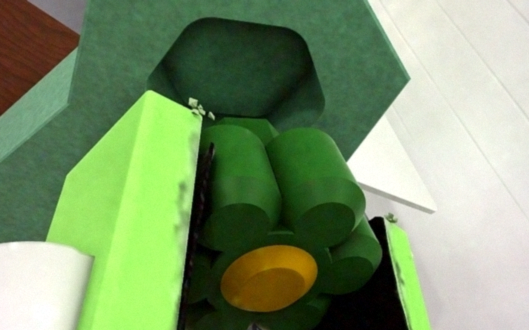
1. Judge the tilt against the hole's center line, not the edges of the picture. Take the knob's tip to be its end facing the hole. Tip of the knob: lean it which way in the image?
Right
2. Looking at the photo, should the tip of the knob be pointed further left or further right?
It should be pointed further right.
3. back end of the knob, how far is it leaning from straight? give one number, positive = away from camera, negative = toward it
-7°
